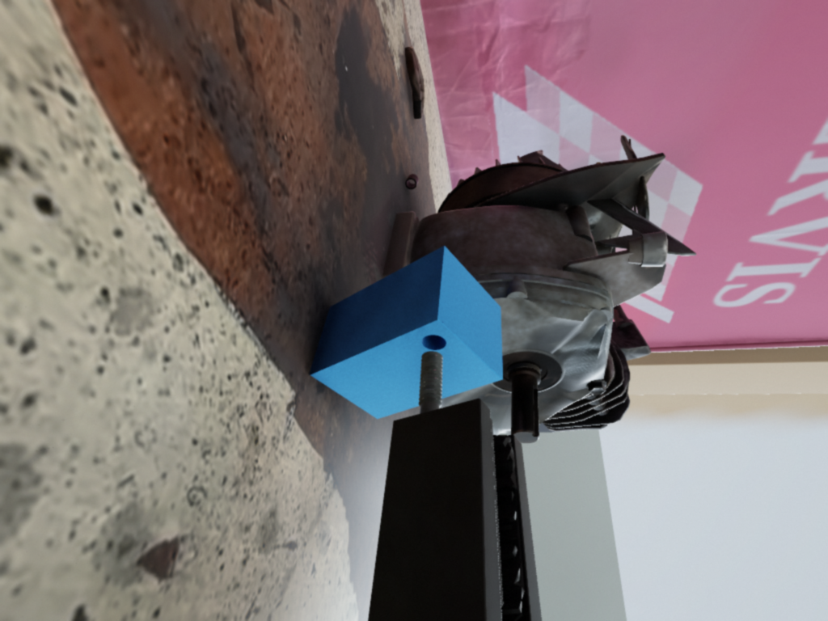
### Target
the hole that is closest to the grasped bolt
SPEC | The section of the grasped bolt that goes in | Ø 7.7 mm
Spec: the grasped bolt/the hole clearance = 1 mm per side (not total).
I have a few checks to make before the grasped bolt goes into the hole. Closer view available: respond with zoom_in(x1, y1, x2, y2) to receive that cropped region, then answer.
zoom_in(340, 270, 530, 460)
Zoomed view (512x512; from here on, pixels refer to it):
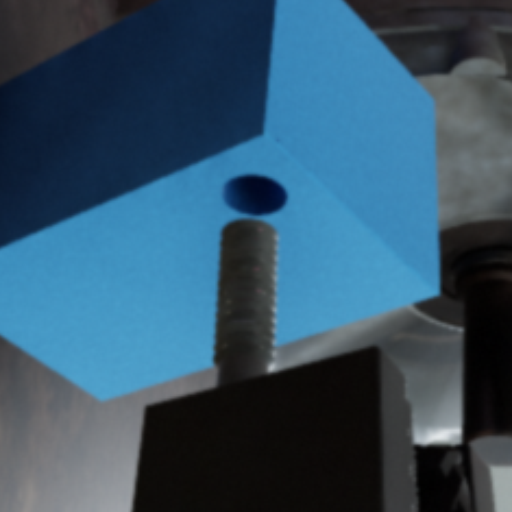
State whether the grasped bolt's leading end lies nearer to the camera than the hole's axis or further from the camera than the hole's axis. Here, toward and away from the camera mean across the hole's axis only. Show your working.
Leading end at (249, 235), hole at (254, 195)
Gap along the axis ≈ 13.6 mm
Pushed straight in, it lands at (256, 158)
Its miss has a component of 37.3 px nearer to the camera
Scale that way ≈ 4.31 px/mm
Offset = 37.3 / 4.31 = 8.7 mm
Answer: nearer
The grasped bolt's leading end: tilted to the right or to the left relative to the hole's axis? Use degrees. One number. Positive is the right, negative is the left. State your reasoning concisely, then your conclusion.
Leading end at (249, 235)
20 mm back along its center line: (243, 366)
If it were straight, that would be at (236, 367)
The difference has a component of 7.1 px to the right
At about 8.11 px/mm, that's 7.1 / 8.11 = 0.9 mm
Its rear end leans asin(0.9 / 20) = 3° that way, so its leading end points to the left
Answer: -3
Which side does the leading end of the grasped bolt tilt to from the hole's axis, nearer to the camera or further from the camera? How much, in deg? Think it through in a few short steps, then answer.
If it were straight, the grasped bolt would be seen about 54° from end-on
It's seen about 53° from end-on
Its rear end leans 54 - 53 = 1° nearer to the camera, so its leading end points further from the camera
Answer: further, 1°
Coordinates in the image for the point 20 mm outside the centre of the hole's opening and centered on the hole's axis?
(243, 311)
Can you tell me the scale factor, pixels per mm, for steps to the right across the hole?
6.8
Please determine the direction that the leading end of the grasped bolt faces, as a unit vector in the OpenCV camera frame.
[0.06, -0.74, 0.67]
